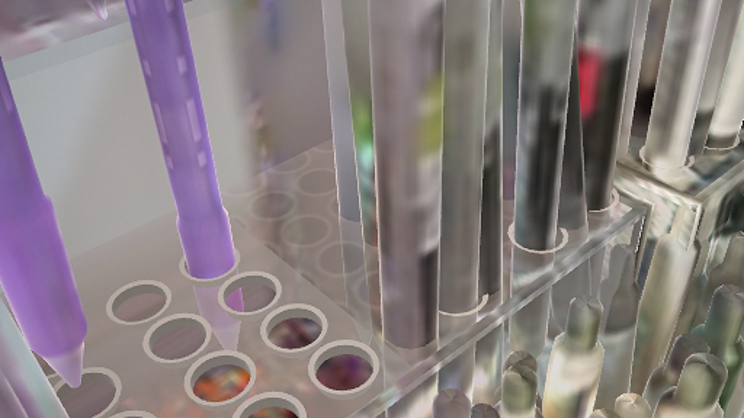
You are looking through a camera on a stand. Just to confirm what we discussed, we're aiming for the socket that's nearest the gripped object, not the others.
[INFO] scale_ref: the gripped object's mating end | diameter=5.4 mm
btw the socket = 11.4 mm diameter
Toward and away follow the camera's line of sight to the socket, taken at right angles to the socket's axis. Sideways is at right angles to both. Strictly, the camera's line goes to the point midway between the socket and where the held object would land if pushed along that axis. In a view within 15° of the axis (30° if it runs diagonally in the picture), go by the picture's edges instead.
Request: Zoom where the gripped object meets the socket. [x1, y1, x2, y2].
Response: [0, 198, 220, 418]
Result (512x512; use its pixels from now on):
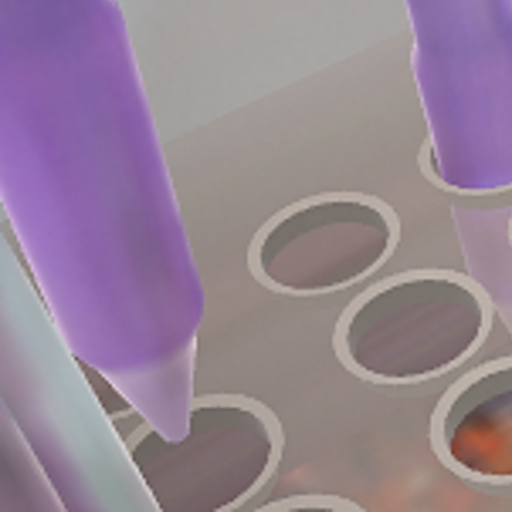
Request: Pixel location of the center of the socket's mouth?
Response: (196, 458)
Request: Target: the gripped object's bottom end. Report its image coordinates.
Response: (179, 440)
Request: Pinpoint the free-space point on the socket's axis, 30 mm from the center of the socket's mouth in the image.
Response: (85, 184)
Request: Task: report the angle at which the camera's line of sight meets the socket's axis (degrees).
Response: 44°
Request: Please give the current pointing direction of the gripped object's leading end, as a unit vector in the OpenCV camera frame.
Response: [-0.03, 0.76, 0.65]
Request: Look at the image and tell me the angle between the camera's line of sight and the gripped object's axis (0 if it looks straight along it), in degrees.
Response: 40°
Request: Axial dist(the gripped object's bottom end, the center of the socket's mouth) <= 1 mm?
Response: Yes
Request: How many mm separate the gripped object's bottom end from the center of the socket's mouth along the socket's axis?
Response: 0.7 mm
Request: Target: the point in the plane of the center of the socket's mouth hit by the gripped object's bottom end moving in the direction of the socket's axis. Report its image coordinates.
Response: (181, 446)
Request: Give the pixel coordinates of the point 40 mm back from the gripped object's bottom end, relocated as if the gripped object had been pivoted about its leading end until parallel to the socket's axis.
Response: (21, 54)
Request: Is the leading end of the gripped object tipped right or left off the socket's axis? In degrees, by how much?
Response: Left, 1°
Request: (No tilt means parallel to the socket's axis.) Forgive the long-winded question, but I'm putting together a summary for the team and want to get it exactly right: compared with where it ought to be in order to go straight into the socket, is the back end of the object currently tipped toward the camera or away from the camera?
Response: Toward
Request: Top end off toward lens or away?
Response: toward
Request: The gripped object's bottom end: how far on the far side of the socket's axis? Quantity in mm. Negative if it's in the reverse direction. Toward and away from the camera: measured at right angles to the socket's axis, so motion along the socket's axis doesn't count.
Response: 2.0
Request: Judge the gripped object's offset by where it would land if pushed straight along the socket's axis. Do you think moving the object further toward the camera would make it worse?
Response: No
